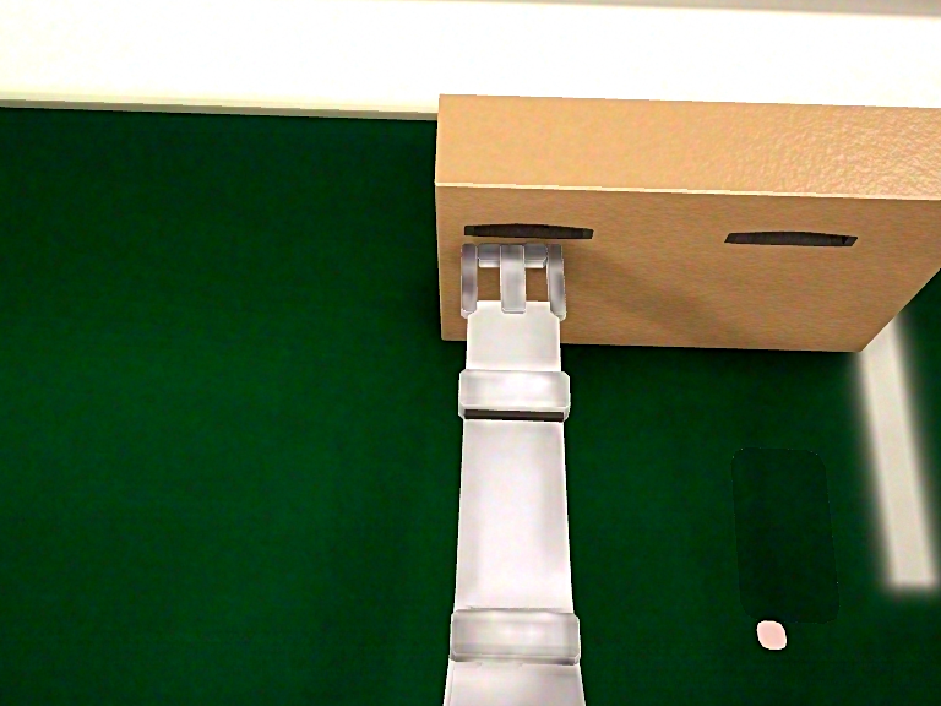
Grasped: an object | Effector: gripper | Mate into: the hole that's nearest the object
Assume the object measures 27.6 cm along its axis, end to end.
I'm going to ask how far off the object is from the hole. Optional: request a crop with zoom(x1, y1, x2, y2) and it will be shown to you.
zoom(290, 180, 720, 610)
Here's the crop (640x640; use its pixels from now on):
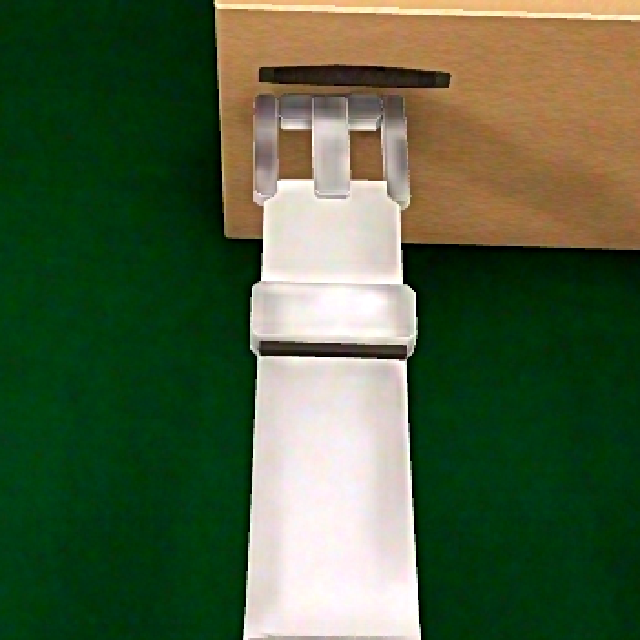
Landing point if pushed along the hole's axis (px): (330, 83)
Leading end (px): (330, 94)
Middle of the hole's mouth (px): (354, 75)
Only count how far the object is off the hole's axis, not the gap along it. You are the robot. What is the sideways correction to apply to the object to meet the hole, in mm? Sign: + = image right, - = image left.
+3.3 mm
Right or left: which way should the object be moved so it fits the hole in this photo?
right
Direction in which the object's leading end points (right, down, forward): [0.04, -0.84, 0.55]
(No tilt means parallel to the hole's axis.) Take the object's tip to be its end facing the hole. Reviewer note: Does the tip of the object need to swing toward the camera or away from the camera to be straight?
The tip needs to swing 10° toward the camera.
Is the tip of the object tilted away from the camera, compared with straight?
Yes
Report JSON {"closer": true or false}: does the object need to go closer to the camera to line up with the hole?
{"closer": true}
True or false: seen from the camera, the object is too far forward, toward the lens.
False
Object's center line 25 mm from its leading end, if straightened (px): (328, 262)
